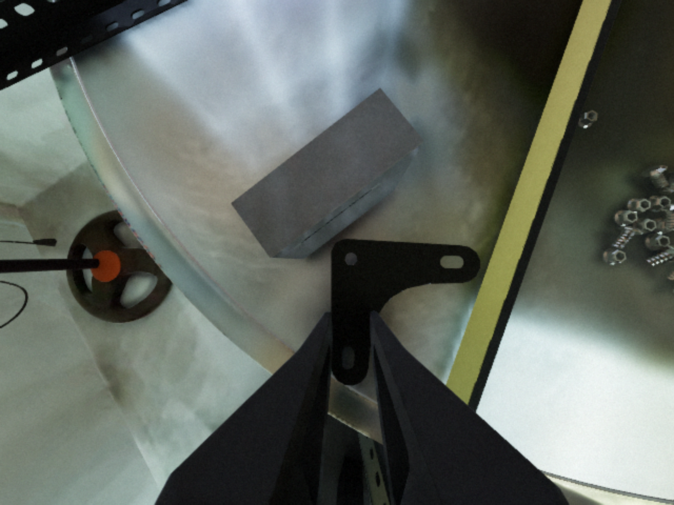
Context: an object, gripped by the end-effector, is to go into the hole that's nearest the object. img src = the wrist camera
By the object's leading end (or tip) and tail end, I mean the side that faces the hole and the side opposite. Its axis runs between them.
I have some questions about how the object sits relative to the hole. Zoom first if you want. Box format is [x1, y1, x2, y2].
[250, 130, 470, 350]
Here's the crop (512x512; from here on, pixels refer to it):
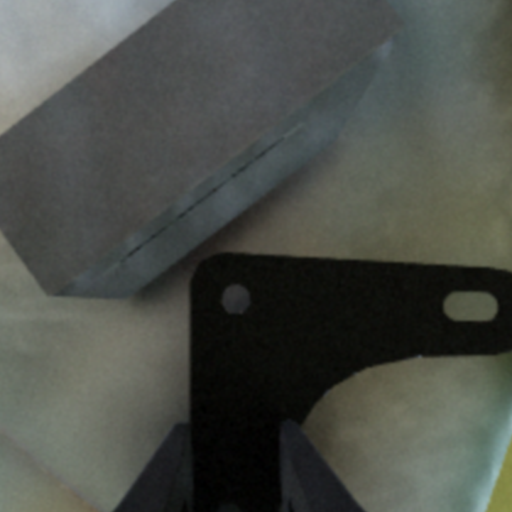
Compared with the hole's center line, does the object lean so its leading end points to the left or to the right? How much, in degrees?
6° left
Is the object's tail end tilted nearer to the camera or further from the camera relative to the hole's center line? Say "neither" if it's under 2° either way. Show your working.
If it were straight, the object would be seen about 84° from end-on
It's seen about 85° from end-on
Its tail end leans 85 - 84 = 1° further from the camera, so its leading end points nearer to the camera
Answer: neither
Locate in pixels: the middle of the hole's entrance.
(201,199)
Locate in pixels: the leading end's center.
(200,261)
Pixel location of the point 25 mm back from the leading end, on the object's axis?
(278,344)
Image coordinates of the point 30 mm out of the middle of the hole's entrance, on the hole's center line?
(284,307)
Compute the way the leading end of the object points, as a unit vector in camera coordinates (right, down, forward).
[-0.68, -0.73, 0.05]
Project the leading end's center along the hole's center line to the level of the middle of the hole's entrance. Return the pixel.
(171,222)
